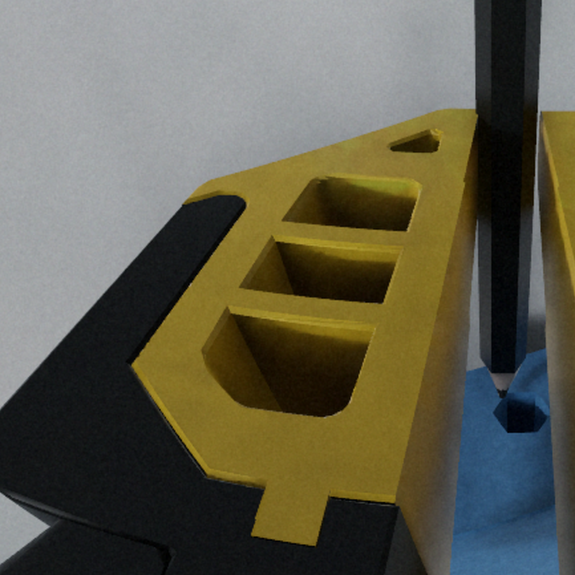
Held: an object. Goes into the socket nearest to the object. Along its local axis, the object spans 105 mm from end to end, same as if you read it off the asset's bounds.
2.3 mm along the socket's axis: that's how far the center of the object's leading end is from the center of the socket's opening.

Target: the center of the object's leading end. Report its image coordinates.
(502, 395)

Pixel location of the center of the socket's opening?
(522, 412)

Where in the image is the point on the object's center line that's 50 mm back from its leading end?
(505, 207)

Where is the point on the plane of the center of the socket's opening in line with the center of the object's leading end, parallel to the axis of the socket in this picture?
(502, 401)

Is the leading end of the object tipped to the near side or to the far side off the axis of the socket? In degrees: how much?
Far side, 0.2 degrees

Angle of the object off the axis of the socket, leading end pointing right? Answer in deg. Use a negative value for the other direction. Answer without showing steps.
-0.6

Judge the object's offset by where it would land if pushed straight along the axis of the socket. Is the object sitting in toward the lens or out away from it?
out

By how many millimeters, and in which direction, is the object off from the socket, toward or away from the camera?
2.2 mm away from the camera
